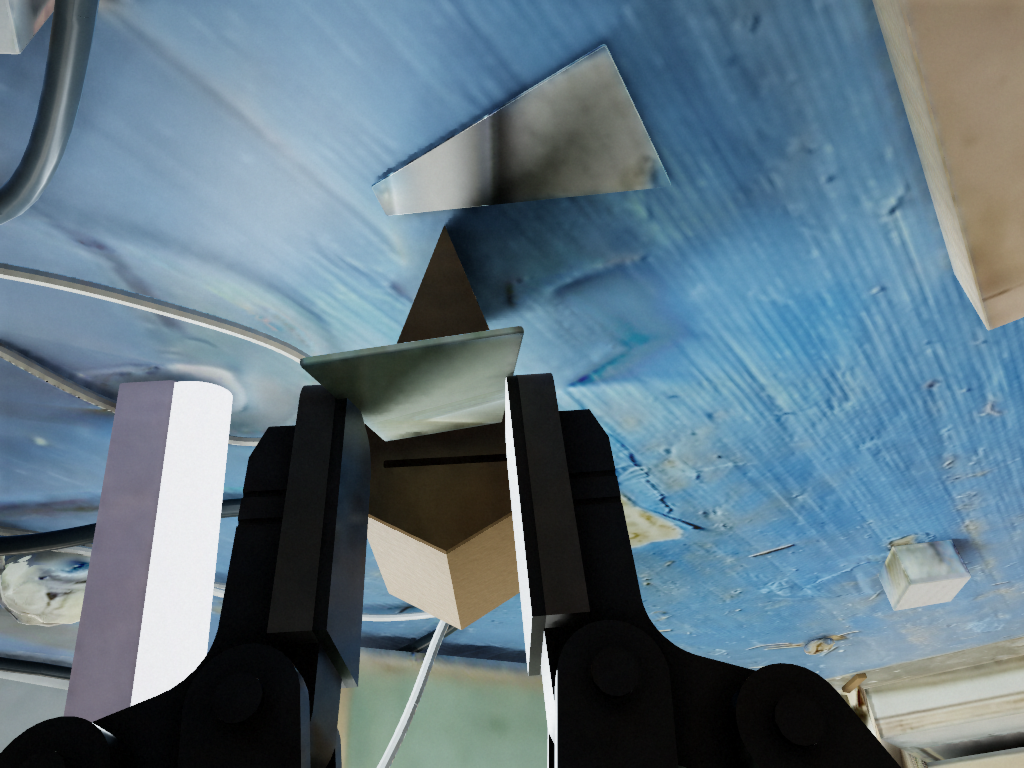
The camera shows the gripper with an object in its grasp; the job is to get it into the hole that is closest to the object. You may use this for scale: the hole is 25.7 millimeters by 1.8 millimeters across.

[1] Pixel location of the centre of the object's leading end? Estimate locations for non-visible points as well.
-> [443, 430]
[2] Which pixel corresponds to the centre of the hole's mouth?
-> [445, 460]
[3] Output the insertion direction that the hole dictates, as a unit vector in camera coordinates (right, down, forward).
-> [0.01, 0.60, 0.80]
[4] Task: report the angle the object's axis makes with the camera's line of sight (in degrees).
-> 8 degrees
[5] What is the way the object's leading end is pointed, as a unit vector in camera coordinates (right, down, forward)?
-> [-0.04, 0.20, 0.98]
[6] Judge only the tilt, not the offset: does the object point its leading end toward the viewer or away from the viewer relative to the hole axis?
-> Away
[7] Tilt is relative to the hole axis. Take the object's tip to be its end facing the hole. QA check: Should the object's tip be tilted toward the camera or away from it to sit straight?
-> The tip should be tilted 26° toward the camera.
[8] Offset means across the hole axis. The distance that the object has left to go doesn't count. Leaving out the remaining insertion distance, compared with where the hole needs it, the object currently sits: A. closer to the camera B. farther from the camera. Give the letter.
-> B
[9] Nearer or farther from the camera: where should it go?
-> nearer
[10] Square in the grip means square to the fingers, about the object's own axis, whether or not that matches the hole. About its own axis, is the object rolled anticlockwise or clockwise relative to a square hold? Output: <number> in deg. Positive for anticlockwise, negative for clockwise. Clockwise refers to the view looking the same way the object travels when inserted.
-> 6
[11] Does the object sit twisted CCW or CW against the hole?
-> It sits twisted 7° CCW.
